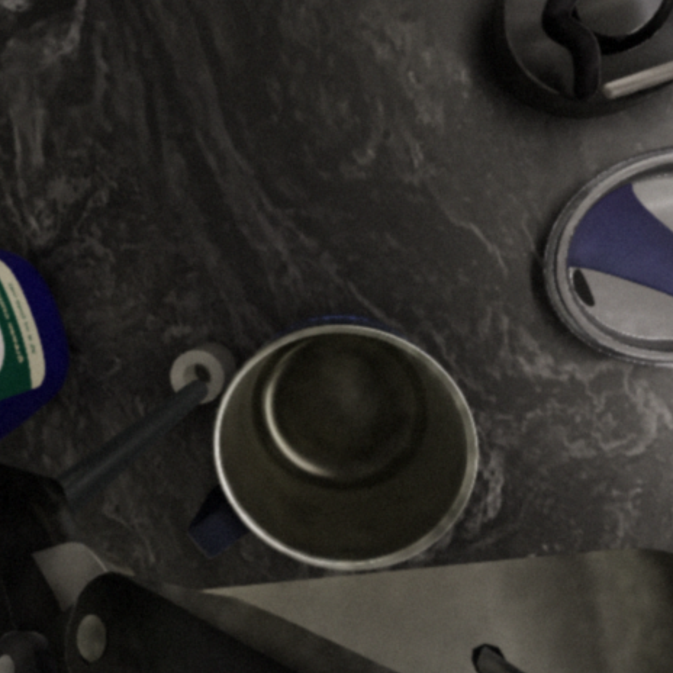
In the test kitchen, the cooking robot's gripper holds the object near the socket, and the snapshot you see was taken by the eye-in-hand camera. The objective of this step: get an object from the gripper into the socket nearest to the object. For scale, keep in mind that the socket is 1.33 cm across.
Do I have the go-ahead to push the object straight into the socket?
Not yet. Move the object 6.0 mm up in the image. Then push it straight in.
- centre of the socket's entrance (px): (196, 377)
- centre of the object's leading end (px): (197, 390)
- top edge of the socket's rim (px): (196, 363)
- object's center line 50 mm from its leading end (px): (171, 411)

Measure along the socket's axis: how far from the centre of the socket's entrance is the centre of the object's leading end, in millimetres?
Hard to tell from nearly end-on: about 0 to 20 mm. A side view would help.
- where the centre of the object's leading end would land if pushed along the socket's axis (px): (198, 389)
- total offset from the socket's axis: 6.0 mm
